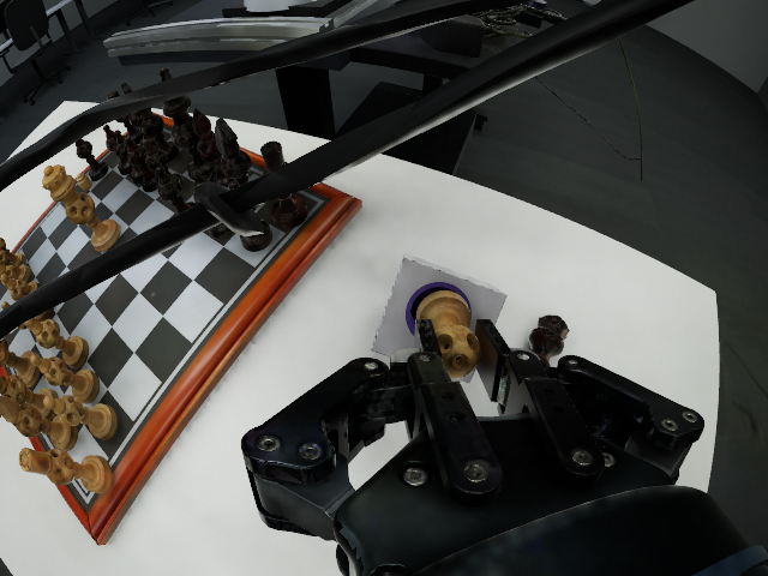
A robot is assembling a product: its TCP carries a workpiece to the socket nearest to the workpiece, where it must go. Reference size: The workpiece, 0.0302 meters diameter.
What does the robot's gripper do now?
Swing the workpiece's rear end 3° left and 9° up in the image, pivoting on its leading end. Move the workpiece 2 mm left. Then push it straight in.
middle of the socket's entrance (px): (438, 314)
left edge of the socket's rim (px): (410, 314)
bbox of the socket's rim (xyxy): [410, 287, 466, 341]
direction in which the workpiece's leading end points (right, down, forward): [0.01, -0.31, 0.95]
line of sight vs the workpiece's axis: 24°
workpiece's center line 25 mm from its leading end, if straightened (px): (447, 327)
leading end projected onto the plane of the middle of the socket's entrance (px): (442, 313)
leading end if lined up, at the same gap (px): (439, 316)
